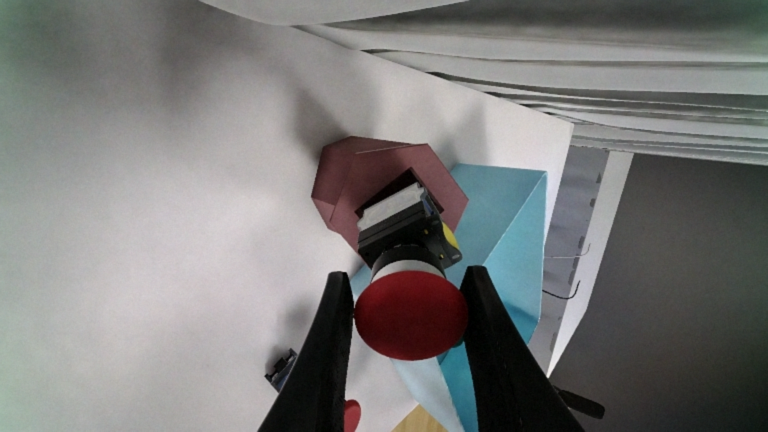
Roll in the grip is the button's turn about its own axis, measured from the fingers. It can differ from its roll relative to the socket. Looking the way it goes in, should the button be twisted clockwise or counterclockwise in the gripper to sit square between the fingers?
It should be twisted clockwise in the gripper.

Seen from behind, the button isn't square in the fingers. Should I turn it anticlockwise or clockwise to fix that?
clockwise

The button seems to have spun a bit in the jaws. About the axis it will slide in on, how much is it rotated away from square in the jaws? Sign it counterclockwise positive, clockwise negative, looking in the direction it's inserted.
27°

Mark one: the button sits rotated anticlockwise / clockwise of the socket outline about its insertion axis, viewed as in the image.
clockwise

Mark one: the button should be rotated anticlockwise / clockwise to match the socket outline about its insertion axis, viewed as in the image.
anticlockwise

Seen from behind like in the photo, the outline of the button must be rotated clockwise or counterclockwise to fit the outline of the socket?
counterclockwise

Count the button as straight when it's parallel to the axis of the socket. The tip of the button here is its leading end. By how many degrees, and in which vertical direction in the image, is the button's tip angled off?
16° up

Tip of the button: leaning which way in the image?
Right

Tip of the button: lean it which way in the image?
Left

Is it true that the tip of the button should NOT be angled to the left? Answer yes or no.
no
